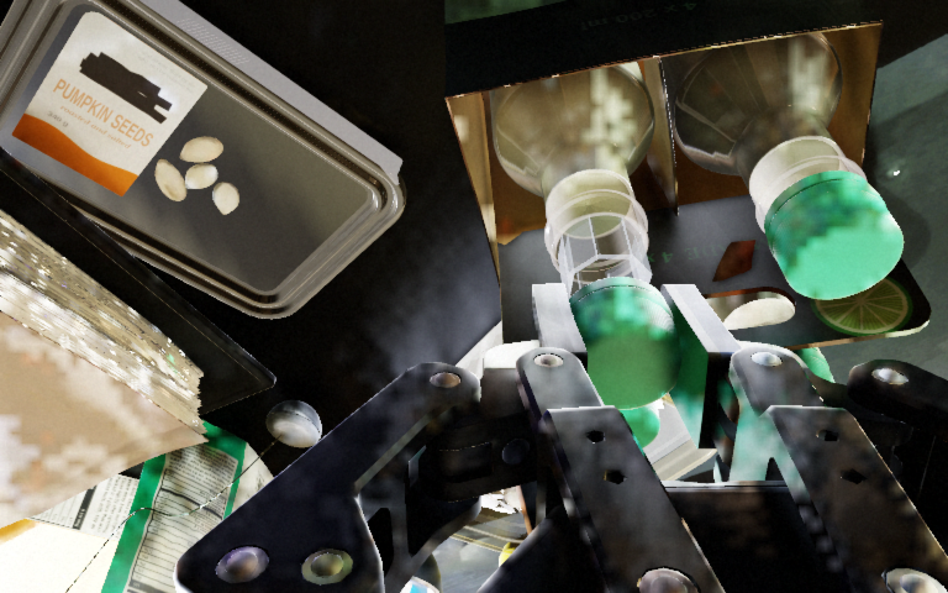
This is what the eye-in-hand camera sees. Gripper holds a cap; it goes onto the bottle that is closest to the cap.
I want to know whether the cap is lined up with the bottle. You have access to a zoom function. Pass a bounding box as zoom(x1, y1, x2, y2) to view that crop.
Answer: zoom(520, 200, 710, 390)
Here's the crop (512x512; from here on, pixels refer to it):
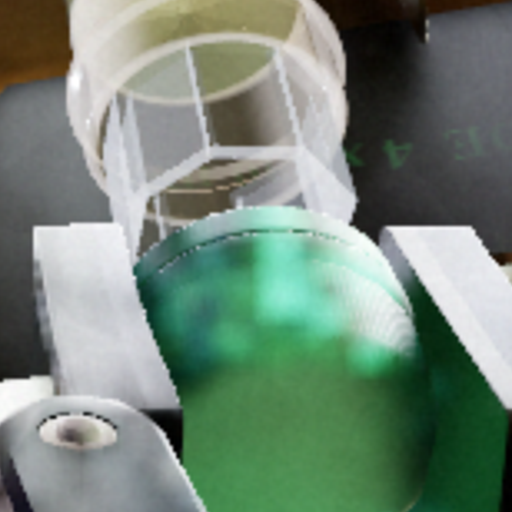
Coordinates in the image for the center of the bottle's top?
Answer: (236, 230)
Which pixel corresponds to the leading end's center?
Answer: (252, 321)
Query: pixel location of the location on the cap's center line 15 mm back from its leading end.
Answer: (281, 440)
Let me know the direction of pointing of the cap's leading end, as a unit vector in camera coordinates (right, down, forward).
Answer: [0.00, -0.61, 0.79]
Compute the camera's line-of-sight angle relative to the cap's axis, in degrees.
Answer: 41°
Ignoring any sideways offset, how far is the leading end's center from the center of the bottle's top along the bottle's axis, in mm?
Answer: 6.1 mm
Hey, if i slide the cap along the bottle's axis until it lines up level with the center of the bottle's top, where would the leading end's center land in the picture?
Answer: (241, 271)
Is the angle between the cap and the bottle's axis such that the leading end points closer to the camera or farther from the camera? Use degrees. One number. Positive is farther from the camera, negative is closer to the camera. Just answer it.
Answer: +8
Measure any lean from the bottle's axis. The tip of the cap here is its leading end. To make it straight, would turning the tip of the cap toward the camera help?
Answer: Yes
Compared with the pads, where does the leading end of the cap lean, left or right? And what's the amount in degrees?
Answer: 0°
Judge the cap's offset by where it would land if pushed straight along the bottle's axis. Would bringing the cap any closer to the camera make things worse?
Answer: No
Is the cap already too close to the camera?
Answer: No
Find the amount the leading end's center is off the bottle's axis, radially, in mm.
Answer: 5.3 mm
